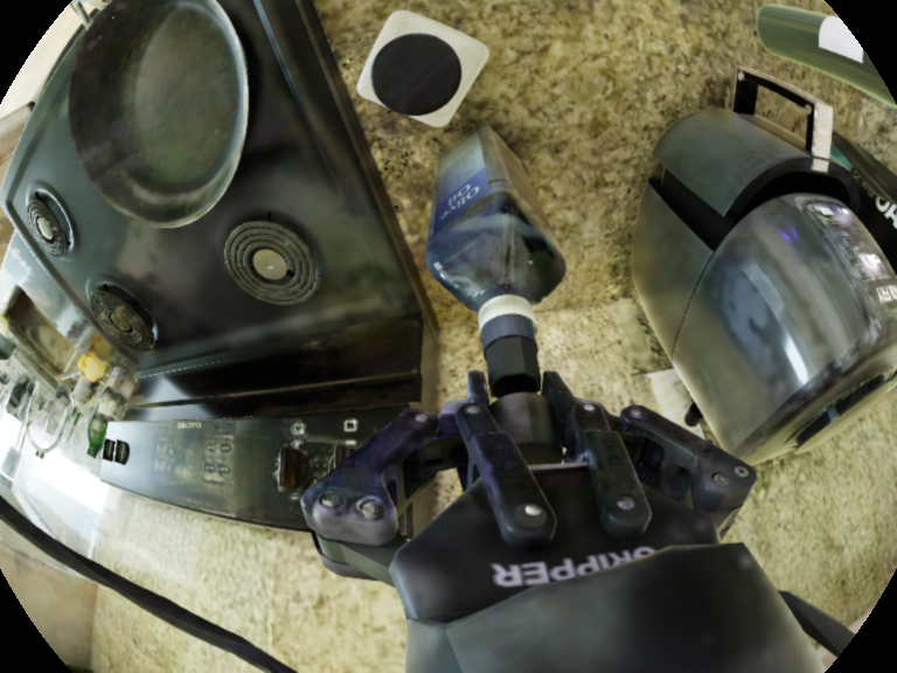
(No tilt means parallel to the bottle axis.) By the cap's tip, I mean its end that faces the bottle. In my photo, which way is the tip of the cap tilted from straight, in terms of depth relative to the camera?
Away from the camera
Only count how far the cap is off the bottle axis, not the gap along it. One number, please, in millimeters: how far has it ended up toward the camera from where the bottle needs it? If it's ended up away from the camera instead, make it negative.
+2.4 mm
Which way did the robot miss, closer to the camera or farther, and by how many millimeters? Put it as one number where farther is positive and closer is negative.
-2.4 mm
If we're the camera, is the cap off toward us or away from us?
toward us
